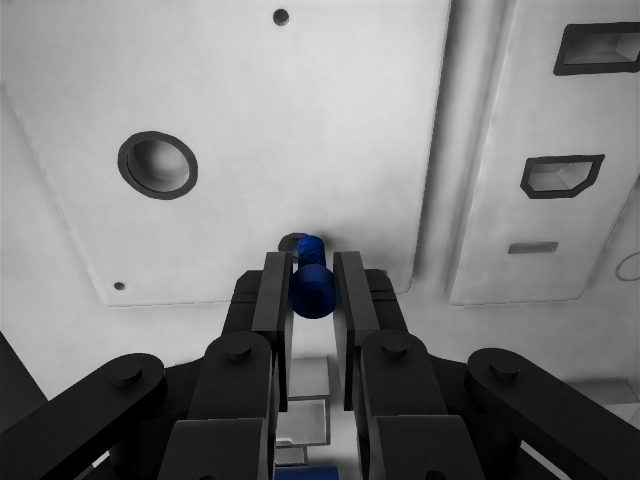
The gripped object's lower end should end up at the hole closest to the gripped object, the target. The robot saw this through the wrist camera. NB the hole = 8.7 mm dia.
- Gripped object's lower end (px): (311, 245)
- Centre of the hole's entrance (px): (297, 248)
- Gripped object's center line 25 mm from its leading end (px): (313, 294)
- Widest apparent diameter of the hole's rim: 27 px
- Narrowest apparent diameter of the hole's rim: 21 px
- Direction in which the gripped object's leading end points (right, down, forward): [-0.04, -0.51, 0.86]
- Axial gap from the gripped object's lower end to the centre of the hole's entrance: 4.2 mm
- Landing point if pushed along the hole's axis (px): (310, 237)
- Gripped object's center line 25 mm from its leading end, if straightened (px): (313, 303)

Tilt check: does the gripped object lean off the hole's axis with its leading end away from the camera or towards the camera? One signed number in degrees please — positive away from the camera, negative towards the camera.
8

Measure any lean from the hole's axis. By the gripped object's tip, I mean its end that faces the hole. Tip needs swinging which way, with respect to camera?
Toward the camera.

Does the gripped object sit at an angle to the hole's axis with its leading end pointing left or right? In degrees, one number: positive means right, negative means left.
0

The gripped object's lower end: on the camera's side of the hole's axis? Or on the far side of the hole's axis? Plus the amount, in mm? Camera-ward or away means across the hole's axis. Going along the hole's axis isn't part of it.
Camera's side, 4.3 mm

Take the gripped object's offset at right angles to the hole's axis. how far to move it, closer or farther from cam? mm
farther, 4.3 mm
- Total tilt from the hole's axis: 8°
